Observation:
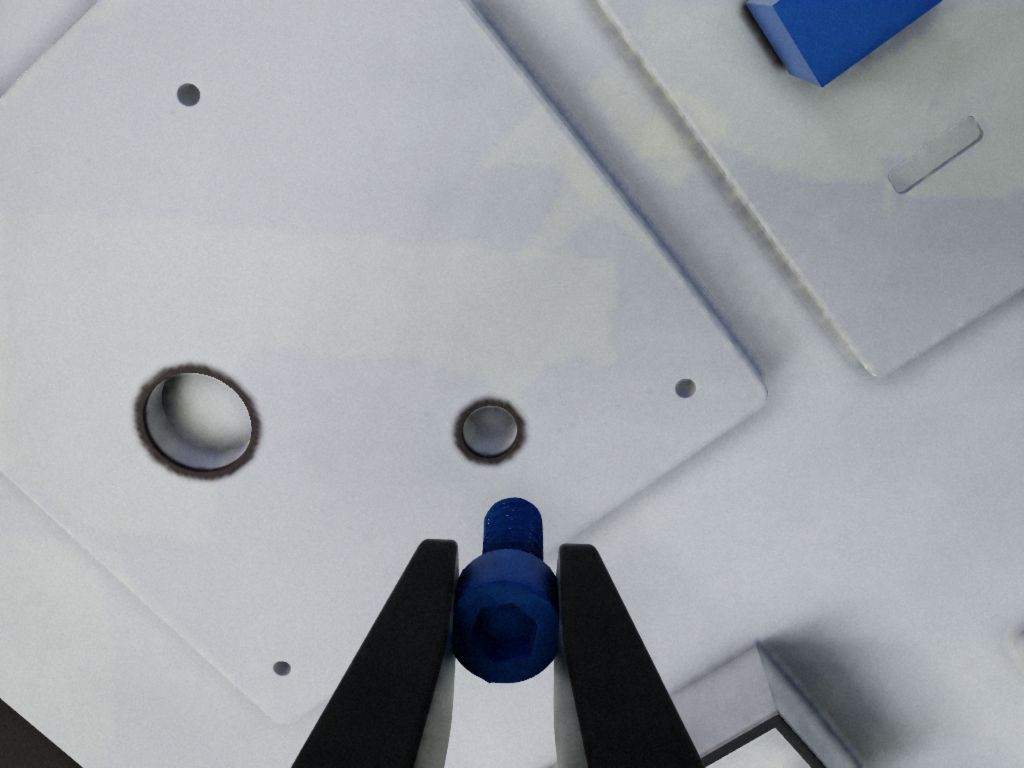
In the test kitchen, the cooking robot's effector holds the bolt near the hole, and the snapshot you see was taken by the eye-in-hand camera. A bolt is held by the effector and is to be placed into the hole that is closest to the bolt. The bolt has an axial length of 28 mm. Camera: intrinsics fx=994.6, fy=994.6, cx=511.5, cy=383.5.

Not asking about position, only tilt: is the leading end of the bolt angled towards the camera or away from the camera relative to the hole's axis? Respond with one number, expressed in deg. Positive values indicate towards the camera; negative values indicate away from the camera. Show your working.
If it were straight, the bolt would be seen about 30° from end-on
It's seen about 25° from end-on
Its tail end leans 30 - 25 = 5° towards the camera, so its leading end points away from the camera
Answer: -5
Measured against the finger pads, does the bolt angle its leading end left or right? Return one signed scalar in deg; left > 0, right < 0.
-1
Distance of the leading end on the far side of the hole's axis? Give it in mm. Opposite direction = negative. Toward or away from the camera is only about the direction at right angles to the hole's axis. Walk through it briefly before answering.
Leading end at (513, 522), hole at (489, 432)
Gap along the axis ≈ 33.4 mm
Pushed straight in, it lands at (521, 420)
Its miss has a component of 15.0 px towards the camera
Scale that way ≈ 5.5 px/mm
Offset = 15.0 / 5.5 = 2.7 mm
Answer: -2.7
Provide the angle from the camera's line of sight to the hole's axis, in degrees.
25°
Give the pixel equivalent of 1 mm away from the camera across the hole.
5.5
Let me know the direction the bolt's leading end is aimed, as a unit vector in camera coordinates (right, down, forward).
[0.03, -0.29, 0.96]
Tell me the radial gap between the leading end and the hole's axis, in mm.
5.6 mm
